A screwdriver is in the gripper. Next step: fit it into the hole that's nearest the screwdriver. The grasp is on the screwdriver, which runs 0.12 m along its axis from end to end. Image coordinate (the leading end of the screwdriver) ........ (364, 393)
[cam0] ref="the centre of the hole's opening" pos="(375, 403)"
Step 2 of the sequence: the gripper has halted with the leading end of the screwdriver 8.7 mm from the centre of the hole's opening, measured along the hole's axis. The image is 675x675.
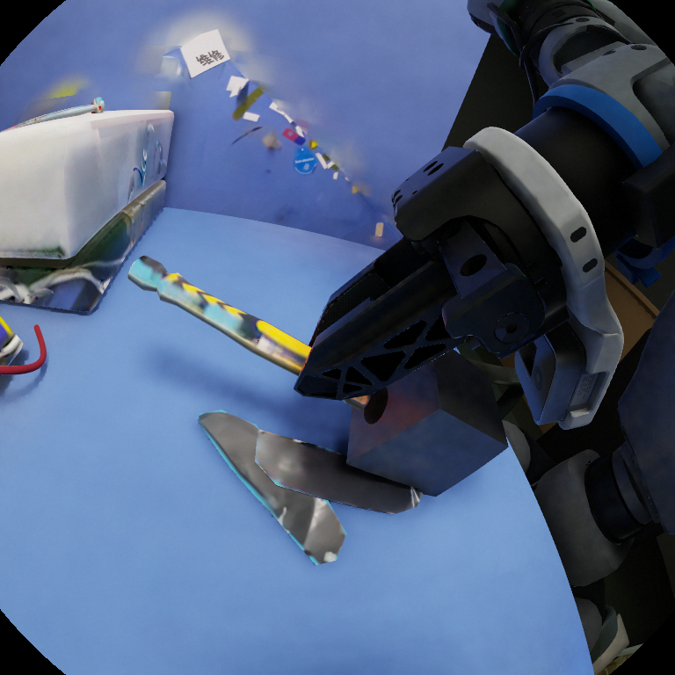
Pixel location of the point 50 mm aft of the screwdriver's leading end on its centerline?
(267, 341)
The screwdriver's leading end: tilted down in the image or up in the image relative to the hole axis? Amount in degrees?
Up, 1°
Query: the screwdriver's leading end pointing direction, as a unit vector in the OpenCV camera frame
[0.84, 0.48, 0.26]
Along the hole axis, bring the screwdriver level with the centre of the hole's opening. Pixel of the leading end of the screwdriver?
(379, 400)
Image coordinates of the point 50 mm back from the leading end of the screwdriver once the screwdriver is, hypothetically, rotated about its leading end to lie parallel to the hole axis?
(268, 340)
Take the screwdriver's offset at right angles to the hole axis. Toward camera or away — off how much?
1.8 mm toward the camera.
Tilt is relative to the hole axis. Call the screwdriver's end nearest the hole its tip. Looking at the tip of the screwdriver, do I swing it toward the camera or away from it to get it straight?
Away
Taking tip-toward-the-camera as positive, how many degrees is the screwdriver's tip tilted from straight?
2 degrees
